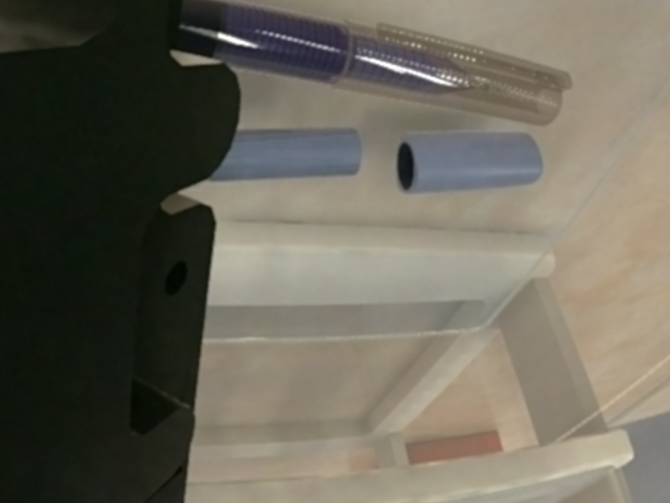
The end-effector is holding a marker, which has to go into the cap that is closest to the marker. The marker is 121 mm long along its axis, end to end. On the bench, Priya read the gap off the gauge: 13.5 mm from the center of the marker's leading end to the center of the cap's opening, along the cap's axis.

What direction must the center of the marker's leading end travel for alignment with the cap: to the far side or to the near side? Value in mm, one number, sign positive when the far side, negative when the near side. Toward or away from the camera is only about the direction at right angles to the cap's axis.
8
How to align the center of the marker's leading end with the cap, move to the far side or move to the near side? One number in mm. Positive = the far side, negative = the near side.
8
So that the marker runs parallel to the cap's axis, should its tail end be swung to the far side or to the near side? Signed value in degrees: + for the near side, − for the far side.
-7
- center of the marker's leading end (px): (352, 151)
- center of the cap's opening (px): (405, 166)
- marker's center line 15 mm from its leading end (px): (274, 153)
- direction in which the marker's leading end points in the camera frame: [0.97, -0.04, 0.25]
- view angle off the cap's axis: 69°
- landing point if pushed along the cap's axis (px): (419, 148)
